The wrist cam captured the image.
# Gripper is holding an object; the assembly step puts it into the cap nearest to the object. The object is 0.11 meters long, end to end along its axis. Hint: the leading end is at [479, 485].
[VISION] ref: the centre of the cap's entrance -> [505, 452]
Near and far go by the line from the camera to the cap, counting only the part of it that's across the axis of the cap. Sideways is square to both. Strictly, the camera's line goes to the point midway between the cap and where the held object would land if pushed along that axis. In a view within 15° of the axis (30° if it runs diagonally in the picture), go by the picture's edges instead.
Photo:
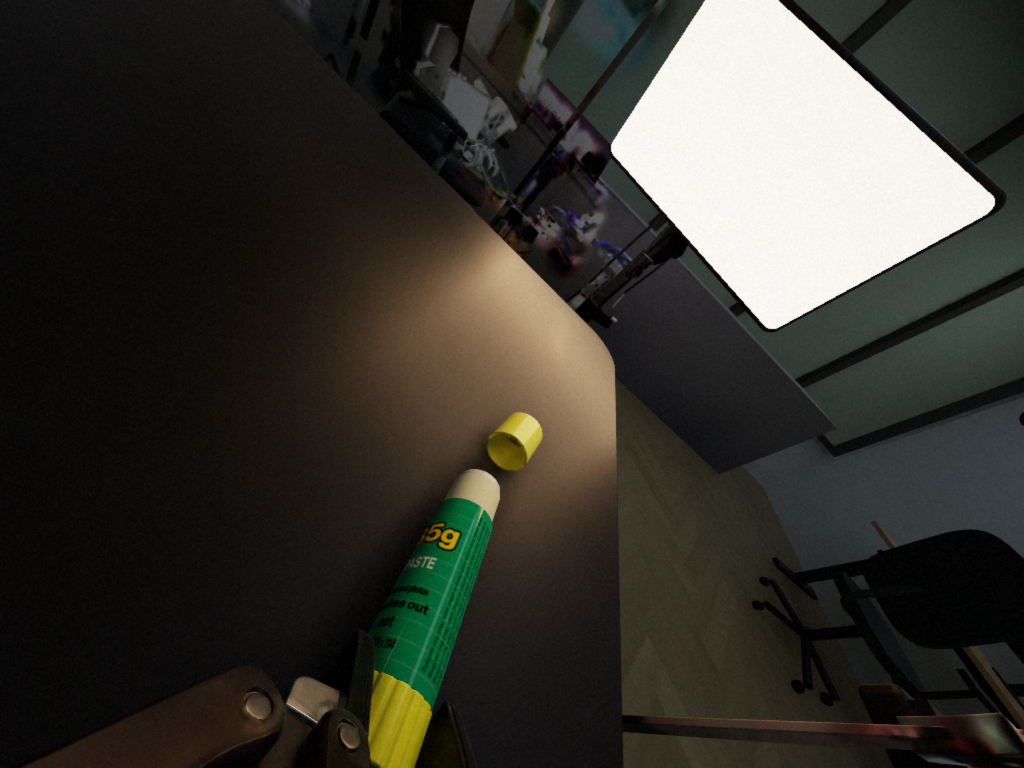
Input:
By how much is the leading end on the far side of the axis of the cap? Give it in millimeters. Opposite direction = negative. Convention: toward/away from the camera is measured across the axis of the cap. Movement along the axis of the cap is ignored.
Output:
0.2

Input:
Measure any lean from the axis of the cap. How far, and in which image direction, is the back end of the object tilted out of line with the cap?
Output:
12° to the right

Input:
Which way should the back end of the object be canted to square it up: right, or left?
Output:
It should be canted left.

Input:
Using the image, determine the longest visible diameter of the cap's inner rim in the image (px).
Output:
43

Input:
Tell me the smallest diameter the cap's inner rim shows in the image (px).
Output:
31

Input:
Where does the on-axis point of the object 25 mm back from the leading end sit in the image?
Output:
[463, 521]

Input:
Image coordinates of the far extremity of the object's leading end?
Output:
[469, 498]

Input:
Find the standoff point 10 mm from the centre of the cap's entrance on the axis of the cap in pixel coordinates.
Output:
[499, 460]

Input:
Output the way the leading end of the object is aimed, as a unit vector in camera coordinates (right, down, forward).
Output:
[0.22, -0.43, 0.88]

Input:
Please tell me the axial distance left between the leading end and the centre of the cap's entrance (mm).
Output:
34.9

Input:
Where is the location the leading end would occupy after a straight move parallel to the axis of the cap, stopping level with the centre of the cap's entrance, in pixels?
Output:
[505, 452]
